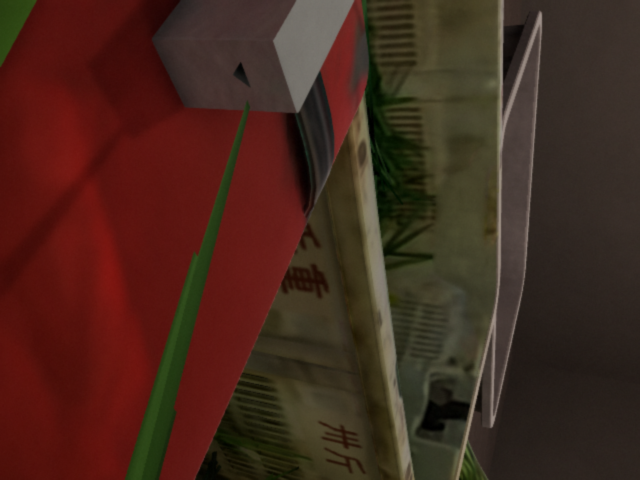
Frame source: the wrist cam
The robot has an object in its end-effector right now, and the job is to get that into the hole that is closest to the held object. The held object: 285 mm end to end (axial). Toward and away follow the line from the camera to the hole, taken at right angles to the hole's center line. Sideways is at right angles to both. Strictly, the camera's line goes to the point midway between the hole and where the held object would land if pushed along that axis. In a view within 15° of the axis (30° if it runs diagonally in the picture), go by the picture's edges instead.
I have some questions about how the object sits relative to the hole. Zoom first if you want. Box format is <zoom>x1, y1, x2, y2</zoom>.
<zoom>150, 30, 370, 250</zoom>
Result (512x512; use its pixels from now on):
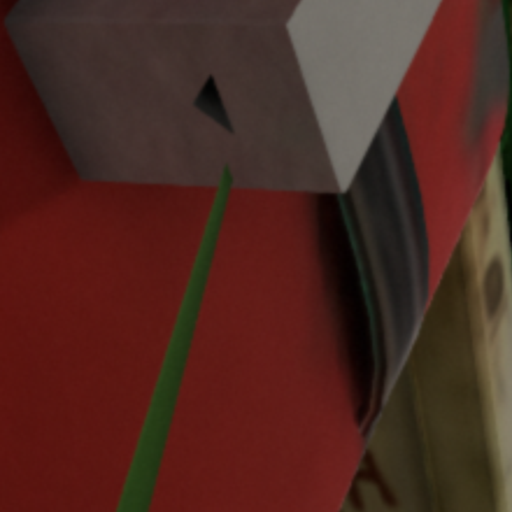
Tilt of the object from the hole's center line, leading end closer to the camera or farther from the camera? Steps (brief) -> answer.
If it were straight, the object would be seen about 49° from end-on
It's seen about 42° from end-on
Its tail end leans 49 - 42 = 7° closer to the camera, so its leading end points farther from the camera
So: Farther
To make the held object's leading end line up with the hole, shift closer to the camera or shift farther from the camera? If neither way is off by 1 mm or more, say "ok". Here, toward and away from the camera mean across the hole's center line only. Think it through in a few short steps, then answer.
Leading end at (227,170), hole at (207,104)
Gap along the axis ≈ 3.5 mm
Pushed straight in, it lands at (242,144)
Its miss has a component of 15.0 px farther from the camera
Scale that way ≈ 7.72 px/mm
Offset = 15.0 / 7.72 = 1.9 mm
So: Closer
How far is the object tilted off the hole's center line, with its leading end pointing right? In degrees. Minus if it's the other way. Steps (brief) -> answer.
Leading end at (227,170)
30 mm back along its center line: (150,432)
If it were straight, that would be at (78,432)
The difference has a component of 60.2 px right
At about 13.42 px/mm, that's 60.2 / 13.42 = 4.5 mm
Its tail end leans asin(4.5 / 30) = 9° that way, so its leading end points left
So: -9
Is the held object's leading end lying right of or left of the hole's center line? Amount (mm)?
4.2 mm right
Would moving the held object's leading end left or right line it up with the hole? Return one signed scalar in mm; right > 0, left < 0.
-4.2
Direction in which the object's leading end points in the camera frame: [0.12, -0.78, 0.61]
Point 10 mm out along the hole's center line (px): (161,182)
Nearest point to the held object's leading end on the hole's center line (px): (191,131)
